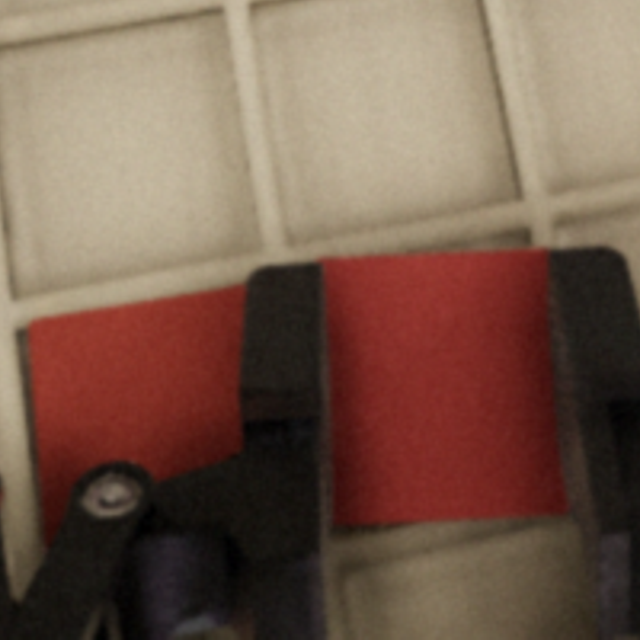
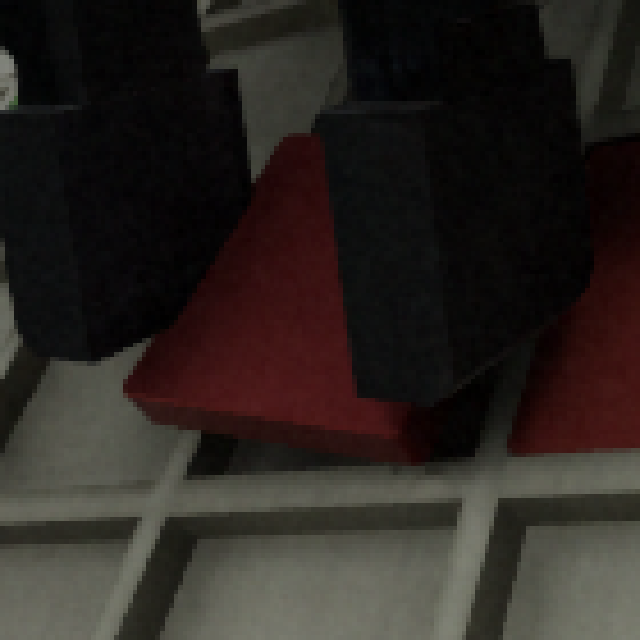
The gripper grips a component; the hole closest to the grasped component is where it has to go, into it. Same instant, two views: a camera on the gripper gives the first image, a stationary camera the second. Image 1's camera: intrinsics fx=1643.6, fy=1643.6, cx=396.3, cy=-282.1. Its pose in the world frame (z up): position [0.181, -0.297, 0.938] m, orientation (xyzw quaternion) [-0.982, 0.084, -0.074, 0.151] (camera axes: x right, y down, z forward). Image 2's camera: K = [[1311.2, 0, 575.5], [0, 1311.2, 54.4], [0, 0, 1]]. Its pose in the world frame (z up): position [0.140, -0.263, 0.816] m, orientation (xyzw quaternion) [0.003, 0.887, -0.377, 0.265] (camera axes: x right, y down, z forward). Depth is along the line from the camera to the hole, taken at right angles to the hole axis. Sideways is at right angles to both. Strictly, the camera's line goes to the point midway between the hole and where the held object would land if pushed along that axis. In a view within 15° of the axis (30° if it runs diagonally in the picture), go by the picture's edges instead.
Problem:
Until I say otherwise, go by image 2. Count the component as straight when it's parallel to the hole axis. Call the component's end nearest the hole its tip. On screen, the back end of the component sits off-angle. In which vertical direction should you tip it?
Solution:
Down

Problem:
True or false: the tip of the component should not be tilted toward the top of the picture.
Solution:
False

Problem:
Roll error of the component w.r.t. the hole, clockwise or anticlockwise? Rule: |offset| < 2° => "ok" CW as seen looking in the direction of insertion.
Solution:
Clockwise

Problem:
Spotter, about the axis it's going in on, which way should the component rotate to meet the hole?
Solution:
Counterclockwise

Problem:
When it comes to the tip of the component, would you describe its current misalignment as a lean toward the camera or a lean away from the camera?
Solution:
Away

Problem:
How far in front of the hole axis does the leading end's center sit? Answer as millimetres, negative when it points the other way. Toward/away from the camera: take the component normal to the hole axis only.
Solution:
0.0
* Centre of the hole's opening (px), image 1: [436, 379]
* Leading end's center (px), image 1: [439, 380]
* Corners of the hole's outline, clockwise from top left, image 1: [290, 274], [530, 225], [583, 486], [334, 544]
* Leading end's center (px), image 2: [357, 293]
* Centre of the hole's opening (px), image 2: [375, 309]
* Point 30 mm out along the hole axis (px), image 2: [111, 47]
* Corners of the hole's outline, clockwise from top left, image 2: [301, 198], [559, 147], [475, 459], [180, 481]
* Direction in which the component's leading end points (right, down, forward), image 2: [0.36, 0.71, 0.60]
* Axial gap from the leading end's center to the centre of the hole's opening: 2.4 mm
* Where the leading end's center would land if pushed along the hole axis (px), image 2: [374, 310]
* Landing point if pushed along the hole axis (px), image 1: [436, 378]

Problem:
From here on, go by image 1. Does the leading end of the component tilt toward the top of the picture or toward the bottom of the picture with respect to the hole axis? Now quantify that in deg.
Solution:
Up, 3°

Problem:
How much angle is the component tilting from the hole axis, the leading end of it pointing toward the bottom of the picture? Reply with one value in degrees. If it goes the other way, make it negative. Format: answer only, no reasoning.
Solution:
-3
